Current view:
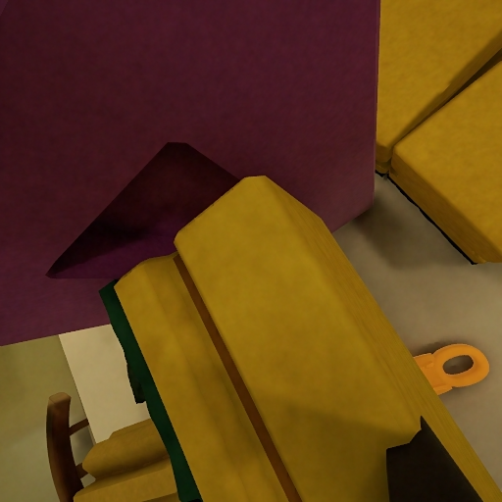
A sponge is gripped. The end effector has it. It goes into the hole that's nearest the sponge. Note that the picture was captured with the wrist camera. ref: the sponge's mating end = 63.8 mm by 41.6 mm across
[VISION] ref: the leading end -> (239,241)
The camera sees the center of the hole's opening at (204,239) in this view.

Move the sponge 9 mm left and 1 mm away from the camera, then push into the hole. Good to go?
No. Swing the sponge's back end 5° towards the camera, pivoting on its leading end. Then make that move, and push it straight in.
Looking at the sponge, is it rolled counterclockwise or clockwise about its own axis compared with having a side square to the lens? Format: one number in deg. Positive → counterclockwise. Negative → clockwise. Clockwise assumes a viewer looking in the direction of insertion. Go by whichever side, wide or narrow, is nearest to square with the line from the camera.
22
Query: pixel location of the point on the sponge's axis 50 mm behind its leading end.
(335,413)
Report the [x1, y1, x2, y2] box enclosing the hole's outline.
[37, 133, 293, 280]
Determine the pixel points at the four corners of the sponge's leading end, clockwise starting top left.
(94,288), (246,158), (318,215), (237,268)
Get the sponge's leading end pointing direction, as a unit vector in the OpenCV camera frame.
[-0.48, -0.85, 0.22]
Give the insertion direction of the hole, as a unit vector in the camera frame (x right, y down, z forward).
[-0.48, -0.82, 0.30]
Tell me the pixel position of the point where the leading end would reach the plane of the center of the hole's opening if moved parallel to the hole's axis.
(229,224)
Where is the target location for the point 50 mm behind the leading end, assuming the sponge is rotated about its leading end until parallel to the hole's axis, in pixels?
(342,419)
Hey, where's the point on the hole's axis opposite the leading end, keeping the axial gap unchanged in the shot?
(213,256)
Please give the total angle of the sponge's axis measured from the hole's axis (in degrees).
5°
